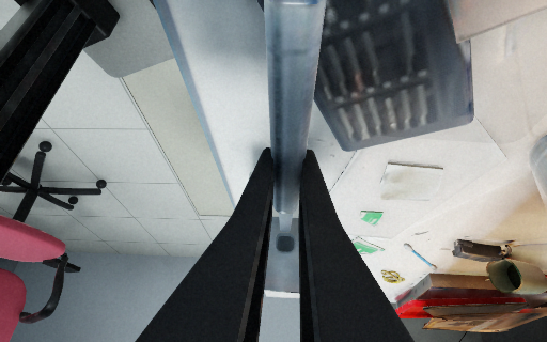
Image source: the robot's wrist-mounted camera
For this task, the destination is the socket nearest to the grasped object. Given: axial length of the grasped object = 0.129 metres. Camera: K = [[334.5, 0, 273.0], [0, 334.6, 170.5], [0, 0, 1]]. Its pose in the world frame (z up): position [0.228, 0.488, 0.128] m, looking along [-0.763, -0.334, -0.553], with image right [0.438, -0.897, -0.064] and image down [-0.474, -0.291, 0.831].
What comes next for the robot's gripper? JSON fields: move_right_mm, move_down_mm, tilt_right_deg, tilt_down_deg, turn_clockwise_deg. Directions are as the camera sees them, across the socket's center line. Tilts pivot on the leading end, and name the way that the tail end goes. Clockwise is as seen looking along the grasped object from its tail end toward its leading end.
{"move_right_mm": -0.3, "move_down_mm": 6.0, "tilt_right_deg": -2, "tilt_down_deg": 10, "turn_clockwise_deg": 0}
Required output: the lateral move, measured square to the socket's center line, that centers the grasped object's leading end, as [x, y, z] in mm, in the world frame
[-1.4, -0.8, 5.8]
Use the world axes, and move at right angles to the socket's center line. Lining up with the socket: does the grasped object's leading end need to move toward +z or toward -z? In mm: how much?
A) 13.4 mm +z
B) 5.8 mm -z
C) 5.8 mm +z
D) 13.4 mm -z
C
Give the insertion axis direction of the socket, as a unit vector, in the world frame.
[-0.85, -0.45, -0.26]
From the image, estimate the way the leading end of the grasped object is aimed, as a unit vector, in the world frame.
[-0.89, -0.45, -0.10]
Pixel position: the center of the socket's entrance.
(285, 242)
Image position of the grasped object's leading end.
(285, 227)
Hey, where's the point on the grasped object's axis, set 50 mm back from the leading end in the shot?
(287, 183)
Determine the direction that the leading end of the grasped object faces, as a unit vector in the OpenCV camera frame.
[0.02, 0.47, 0.88]
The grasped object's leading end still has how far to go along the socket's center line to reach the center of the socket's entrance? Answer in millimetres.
Can't tell exactly when looking along the axis: about 4 to 23 mm. A look from the side would settle it.
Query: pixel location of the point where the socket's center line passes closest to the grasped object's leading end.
(284, 239)
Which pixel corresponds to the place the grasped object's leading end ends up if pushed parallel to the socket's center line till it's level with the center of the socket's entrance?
(285, 230)
